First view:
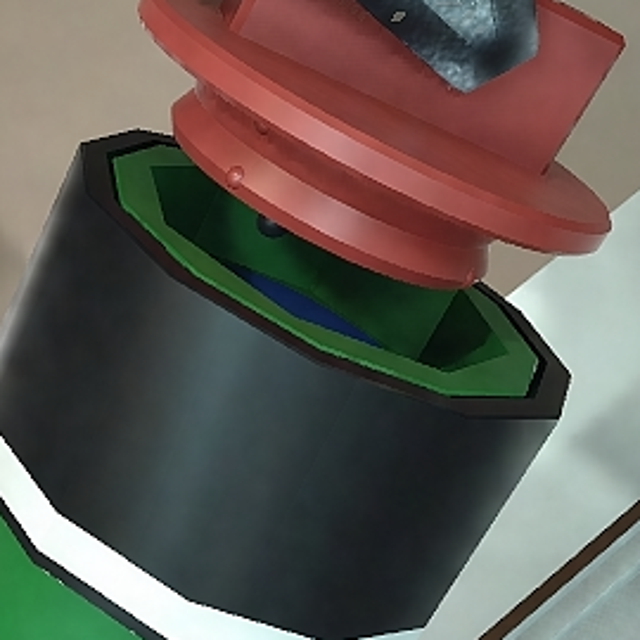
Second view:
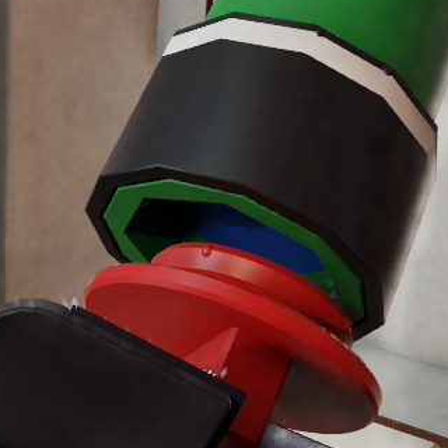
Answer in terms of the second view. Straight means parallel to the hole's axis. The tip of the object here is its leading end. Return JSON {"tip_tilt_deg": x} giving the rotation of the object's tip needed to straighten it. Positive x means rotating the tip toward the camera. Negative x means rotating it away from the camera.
{"tip_tilt_deg": -2}
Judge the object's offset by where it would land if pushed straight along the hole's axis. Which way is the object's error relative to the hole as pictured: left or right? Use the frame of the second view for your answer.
Right
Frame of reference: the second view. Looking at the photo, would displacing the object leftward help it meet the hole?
Yes
